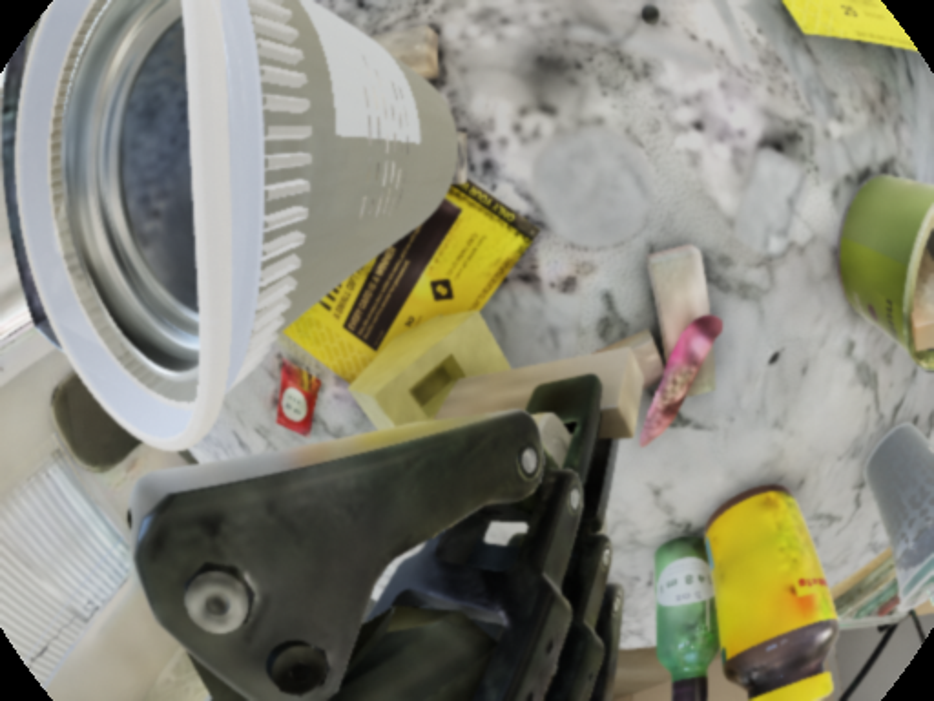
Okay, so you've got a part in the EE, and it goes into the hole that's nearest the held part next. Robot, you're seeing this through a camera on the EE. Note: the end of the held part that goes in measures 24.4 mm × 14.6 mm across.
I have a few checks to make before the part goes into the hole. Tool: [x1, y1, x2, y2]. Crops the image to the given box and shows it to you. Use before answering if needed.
[410, 280, 710, 580]
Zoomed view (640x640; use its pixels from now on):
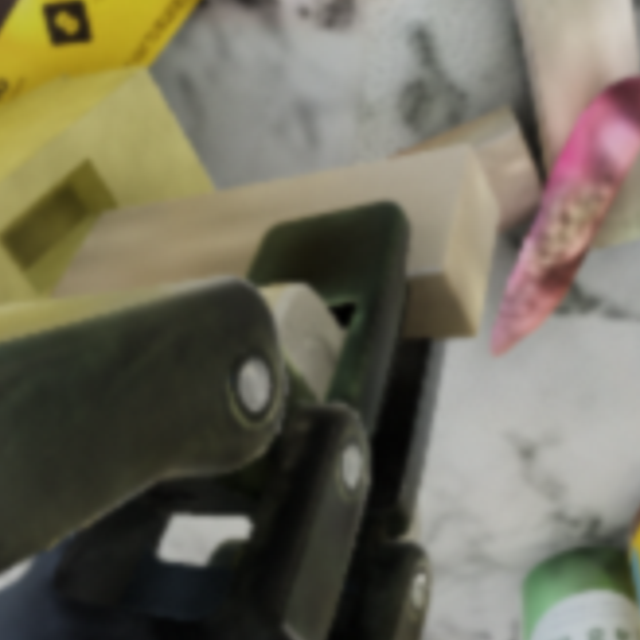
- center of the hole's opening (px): [63, 226]
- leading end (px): [95, 280]
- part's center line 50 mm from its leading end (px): [320, 256]
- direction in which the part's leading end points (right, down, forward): [-0.71, 0.18, 0.68]
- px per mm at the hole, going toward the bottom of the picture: 5.1
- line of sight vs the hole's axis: 30°
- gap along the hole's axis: 5.1 mm
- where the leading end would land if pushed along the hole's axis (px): [81, 277]

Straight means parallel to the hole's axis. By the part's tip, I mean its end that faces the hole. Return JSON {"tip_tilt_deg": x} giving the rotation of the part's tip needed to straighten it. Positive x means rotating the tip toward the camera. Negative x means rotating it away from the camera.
{"tip_tilt_deg": -10}

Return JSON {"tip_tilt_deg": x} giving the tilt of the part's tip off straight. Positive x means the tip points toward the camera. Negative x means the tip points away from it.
{"tip_tilt_deg": 10}

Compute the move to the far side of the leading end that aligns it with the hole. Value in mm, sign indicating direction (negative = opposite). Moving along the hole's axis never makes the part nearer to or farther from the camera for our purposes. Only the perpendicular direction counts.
-6.2

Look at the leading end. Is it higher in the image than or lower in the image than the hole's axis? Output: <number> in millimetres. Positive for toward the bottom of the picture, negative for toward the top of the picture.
9.4

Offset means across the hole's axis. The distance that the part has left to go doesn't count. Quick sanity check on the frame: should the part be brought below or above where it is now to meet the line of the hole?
Above

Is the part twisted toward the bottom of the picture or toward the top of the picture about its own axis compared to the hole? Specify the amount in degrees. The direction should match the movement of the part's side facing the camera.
down, 8°

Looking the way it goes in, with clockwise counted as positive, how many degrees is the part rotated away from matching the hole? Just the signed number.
-8

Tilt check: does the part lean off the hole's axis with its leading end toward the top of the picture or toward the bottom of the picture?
down

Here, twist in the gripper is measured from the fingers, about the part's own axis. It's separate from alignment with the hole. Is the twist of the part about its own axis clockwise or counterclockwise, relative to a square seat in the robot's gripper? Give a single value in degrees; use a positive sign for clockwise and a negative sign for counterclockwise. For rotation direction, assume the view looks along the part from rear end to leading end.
-7
